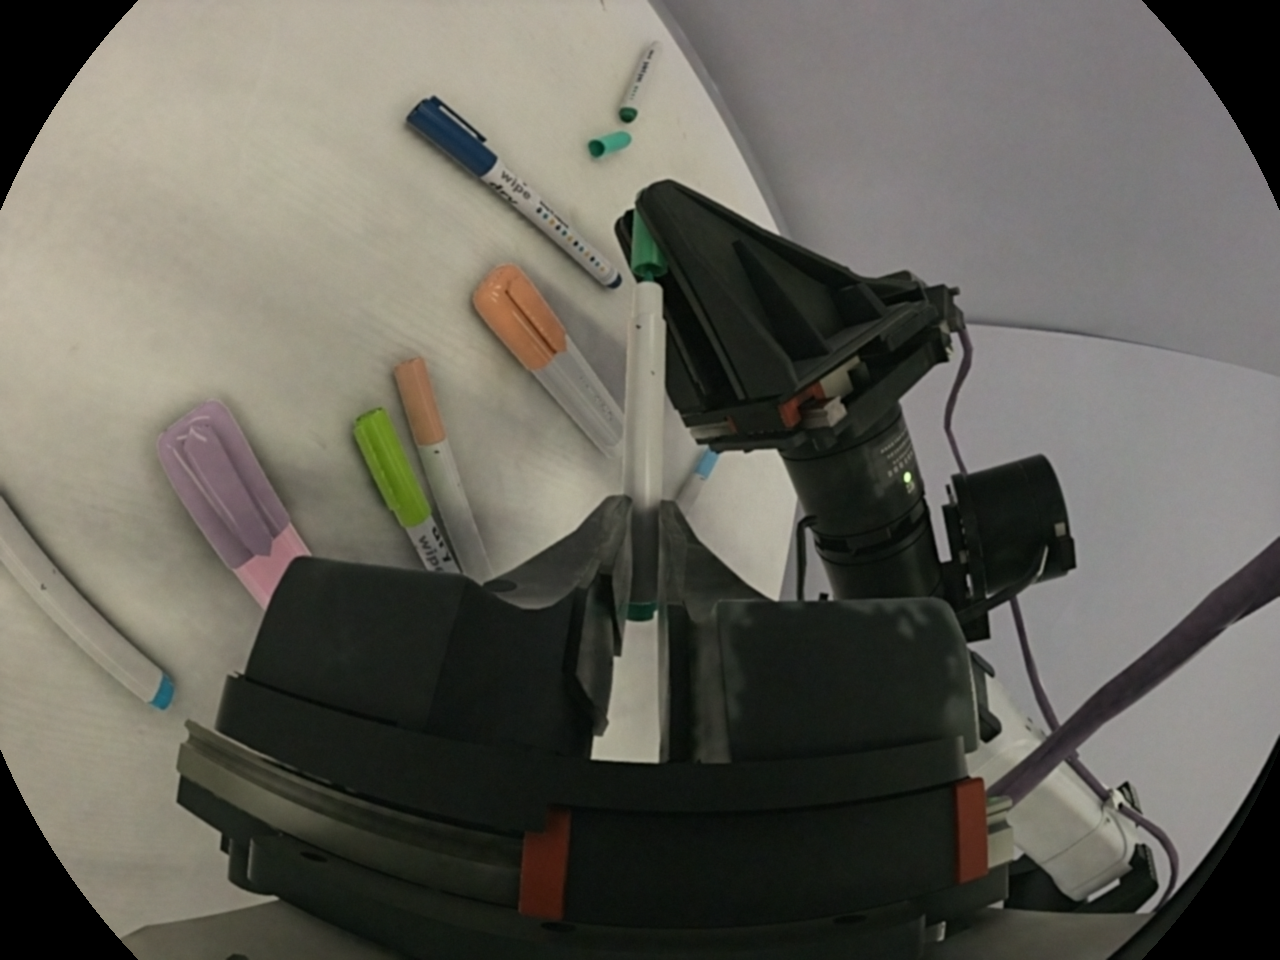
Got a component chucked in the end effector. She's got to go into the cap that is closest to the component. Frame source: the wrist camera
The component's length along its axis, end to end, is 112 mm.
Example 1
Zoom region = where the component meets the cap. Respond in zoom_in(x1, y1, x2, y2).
zoom_in(580, 230, 710, 360)
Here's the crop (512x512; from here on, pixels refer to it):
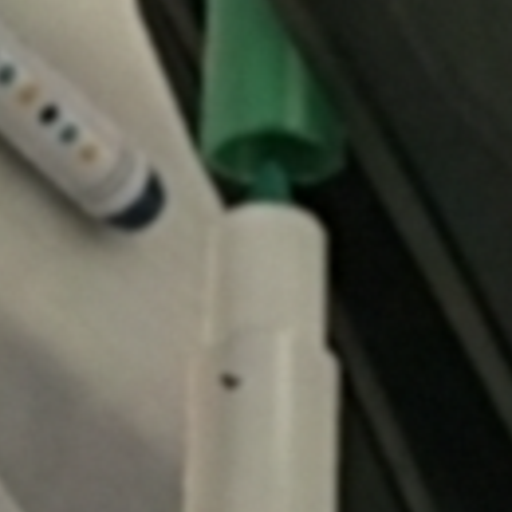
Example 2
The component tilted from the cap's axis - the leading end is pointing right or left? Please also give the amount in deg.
left, 1°
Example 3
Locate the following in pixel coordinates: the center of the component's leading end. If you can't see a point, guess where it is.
(269, 163)
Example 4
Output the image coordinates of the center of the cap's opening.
(272, 157)
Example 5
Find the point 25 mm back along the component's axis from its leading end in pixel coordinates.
(262, 433)
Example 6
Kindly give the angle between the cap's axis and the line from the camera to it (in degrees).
65°
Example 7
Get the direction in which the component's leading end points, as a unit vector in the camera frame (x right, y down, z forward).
[0.03, -1.00, 0.06]
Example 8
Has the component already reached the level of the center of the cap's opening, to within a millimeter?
yes
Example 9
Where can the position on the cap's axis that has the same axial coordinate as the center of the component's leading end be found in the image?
(271, 163)
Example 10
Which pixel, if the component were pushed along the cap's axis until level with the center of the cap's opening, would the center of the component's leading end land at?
(270, 156)
